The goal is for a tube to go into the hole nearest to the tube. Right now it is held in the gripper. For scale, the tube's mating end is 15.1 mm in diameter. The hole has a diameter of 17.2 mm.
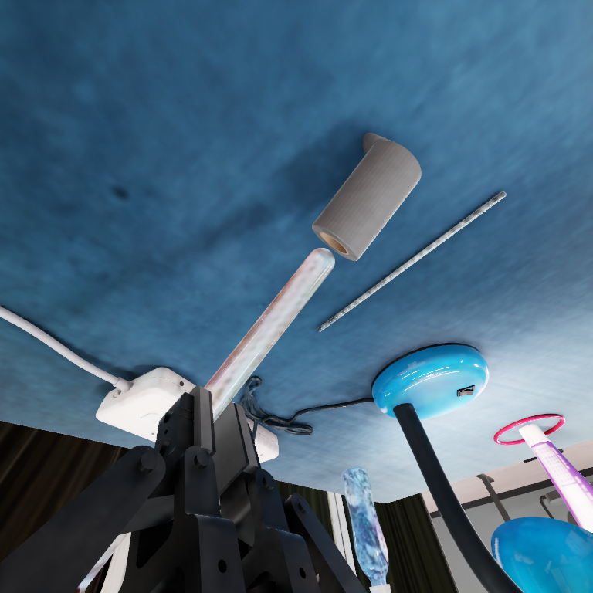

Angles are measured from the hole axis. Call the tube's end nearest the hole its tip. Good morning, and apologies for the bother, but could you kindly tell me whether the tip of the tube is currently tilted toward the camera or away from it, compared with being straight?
Away
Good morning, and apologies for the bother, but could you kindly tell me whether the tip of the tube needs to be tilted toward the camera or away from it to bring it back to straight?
Toward
